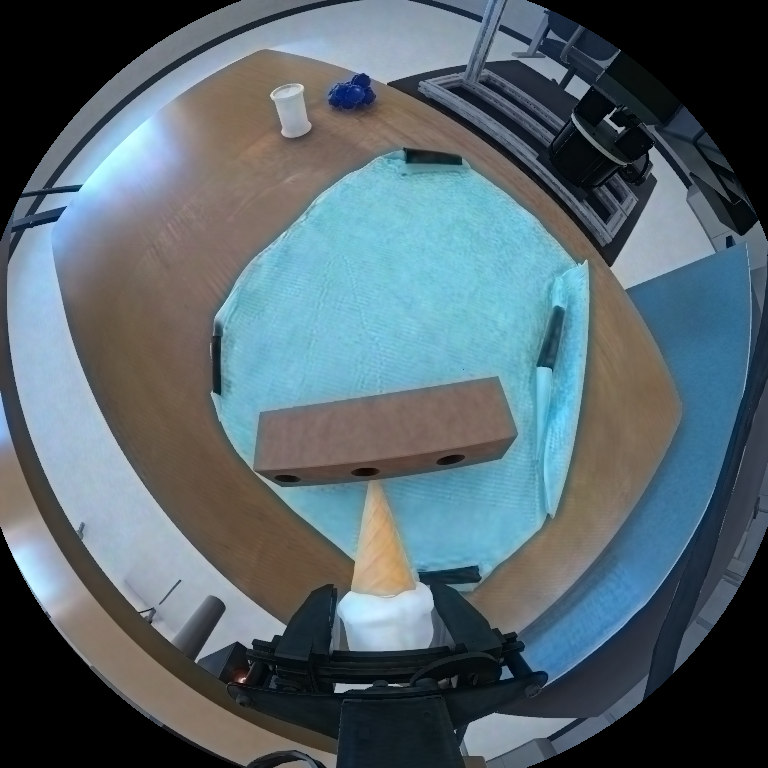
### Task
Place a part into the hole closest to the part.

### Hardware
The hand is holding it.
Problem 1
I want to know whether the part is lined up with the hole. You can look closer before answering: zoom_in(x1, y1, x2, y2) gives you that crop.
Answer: zoom_in(320, 440, 470, 590)
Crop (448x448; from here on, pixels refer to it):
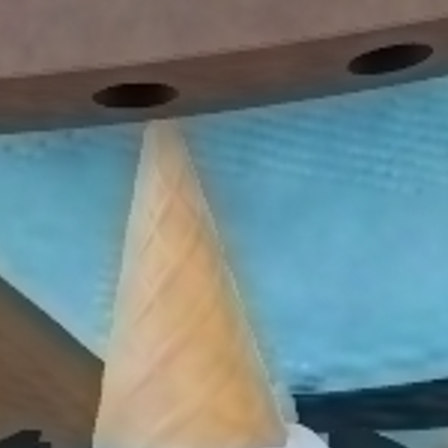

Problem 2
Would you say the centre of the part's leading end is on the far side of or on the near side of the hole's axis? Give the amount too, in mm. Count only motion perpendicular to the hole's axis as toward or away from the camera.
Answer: Far side, 1.7 mm

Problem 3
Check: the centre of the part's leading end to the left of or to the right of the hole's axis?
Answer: Right

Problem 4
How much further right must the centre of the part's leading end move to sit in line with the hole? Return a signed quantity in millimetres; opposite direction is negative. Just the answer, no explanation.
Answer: -3.8
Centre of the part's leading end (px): [161, 120]
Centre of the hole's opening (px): [135, 96]
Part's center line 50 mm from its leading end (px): [189, 428]
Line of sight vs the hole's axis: 73 degrees
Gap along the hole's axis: 4.0 mm
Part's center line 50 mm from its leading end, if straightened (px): [189, 429]
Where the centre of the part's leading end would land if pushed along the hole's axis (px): [159, 97]
